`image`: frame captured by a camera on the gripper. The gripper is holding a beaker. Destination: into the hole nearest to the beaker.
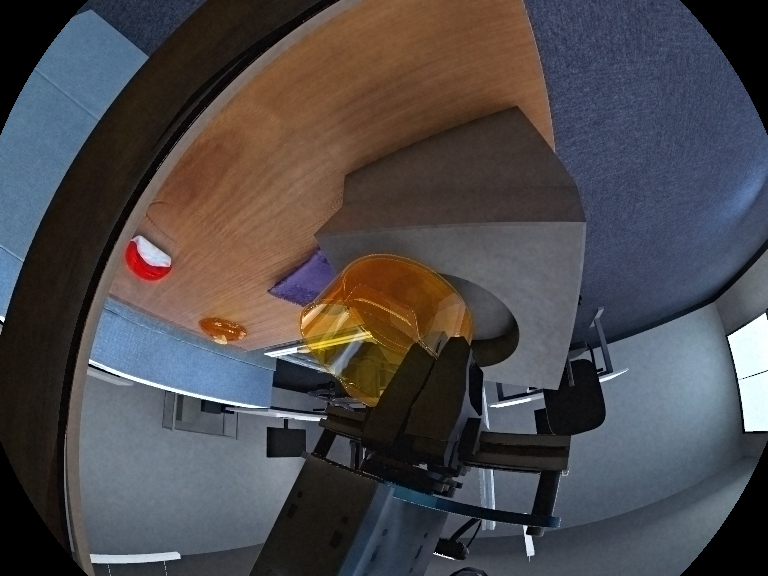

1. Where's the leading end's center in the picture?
(403,313)
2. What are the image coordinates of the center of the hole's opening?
(446,328)
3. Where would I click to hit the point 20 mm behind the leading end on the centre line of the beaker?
(387,339)
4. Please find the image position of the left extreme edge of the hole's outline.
(380,298)
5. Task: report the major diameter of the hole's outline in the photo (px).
144 px
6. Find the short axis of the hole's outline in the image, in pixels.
86 px
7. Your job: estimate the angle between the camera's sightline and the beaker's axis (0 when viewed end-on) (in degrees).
52°
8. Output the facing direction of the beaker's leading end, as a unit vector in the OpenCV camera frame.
[0.45, -0.62, 0.64]
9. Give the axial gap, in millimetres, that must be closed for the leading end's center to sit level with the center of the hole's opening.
4.7 mm
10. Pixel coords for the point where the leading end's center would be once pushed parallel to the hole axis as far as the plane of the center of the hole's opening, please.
(406,307)
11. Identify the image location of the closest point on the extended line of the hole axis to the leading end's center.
(444,334)
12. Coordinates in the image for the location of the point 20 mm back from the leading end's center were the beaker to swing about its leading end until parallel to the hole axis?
(388,341)
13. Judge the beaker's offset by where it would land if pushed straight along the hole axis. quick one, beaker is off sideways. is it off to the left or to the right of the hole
to the left
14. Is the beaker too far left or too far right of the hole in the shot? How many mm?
Left, 25.7 mm
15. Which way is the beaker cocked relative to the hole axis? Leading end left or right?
Right
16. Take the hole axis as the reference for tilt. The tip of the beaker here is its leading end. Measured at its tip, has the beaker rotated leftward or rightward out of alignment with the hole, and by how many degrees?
Rightward, 2°
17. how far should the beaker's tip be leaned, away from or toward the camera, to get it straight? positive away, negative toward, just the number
-4°
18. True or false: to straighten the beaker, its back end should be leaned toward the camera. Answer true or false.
false
